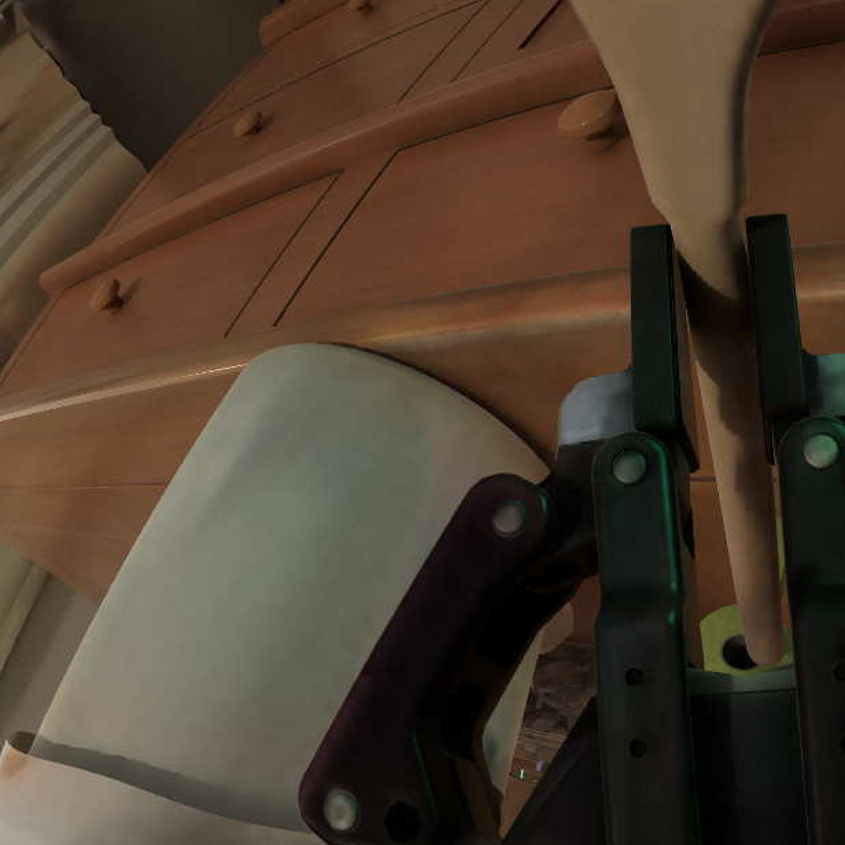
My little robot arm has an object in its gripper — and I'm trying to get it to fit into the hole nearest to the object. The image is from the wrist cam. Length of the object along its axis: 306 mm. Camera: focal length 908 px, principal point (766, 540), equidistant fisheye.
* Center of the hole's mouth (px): (742, 652)
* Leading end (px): (766, 652)
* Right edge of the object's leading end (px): (783, 652)
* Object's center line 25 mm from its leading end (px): (761, 624)
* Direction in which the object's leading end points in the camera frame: [0.06, 0.46, 0.88]
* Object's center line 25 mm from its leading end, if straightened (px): (767, 623)
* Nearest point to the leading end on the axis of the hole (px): (741, 641)
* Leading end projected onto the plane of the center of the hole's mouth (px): (766, 663)
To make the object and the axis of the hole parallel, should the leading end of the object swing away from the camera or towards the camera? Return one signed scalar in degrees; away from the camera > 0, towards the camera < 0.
0
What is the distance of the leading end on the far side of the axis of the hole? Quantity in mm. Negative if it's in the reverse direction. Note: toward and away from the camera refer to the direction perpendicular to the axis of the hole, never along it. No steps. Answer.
-4.1
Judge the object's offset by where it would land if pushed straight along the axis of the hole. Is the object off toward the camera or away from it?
toward
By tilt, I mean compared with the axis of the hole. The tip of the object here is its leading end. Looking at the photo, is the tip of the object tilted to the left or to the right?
To the right.
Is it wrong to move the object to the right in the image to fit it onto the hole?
Yes
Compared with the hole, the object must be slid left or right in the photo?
Left
